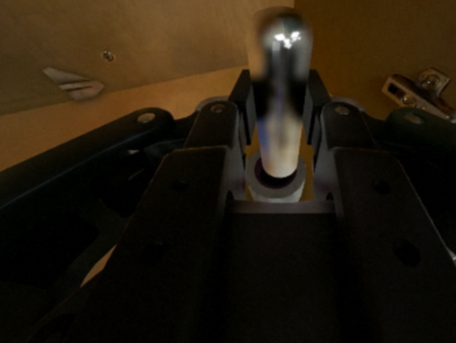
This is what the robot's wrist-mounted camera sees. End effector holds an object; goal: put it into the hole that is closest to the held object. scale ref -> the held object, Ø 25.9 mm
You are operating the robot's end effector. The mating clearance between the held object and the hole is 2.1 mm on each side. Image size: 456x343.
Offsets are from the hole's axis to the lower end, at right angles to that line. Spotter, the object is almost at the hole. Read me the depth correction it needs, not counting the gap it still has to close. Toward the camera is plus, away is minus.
-4.2 mm
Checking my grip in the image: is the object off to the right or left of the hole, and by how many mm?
Right, 3.5 mm
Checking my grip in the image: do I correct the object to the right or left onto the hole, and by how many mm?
Left, 3.5 mm
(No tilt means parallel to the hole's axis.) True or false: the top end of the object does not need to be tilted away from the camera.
True
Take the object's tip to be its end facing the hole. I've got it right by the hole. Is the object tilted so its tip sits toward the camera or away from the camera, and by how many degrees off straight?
Tip toward the camera, 4°
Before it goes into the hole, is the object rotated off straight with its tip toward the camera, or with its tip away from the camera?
It's rotated with its tip toward the camera.
